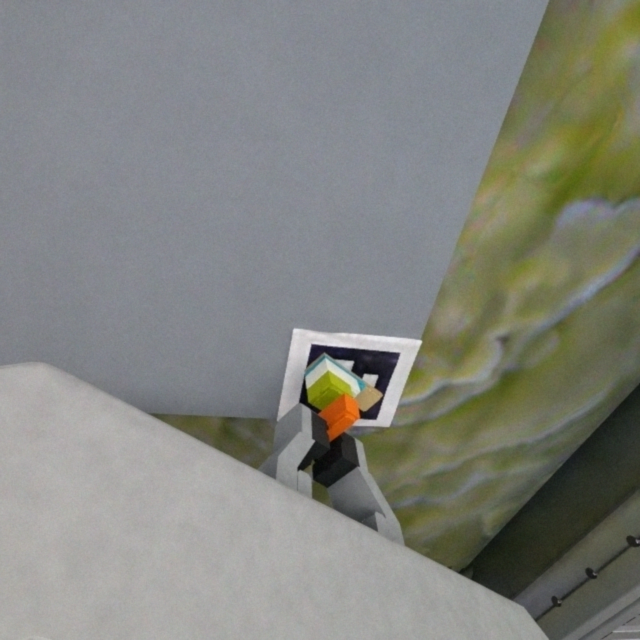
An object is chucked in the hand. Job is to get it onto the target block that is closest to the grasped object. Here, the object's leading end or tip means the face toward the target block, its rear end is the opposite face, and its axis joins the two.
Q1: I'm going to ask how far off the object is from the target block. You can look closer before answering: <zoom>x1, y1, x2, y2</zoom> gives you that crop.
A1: <zoom>270, 360, 370, 460</zoom>
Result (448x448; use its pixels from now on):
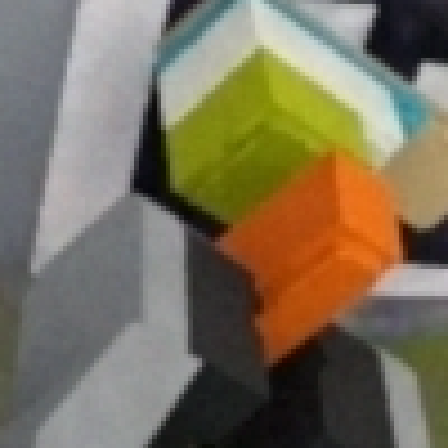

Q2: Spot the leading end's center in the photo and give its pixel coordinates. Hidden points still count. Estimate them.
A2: (250, 255)

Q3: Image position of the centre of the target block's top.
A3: (277, 192)

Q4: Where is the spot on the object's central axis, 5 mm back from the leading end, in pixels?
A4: (252, 294)

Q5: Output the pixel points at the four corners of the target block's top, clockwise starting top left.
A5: (186, 202), (276, 121), (368, 182), (278, 259)

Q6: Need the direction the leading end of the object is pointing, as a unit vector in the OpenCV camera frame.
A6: [-0.02, -0.51, 0.86]

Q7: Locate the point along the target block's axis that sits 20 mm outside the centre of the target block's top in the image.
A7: (308, 339)

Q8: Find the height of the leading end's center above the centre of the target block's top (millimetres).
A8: 10.6 mm

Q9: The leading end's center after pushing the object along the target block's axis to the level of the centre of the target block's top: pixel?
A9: (237, 180)

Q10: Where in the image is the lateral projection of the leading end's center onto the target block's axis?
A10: (293, 266)

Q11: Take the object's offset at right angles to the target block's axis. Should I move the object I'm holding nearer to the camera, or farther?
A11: I should move it farther.

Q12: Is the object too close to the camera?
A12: Yes.

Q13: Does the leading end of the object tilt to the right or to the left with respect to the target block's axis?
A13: Right

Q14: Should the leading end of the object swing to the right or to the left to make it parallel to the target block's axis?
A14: Left
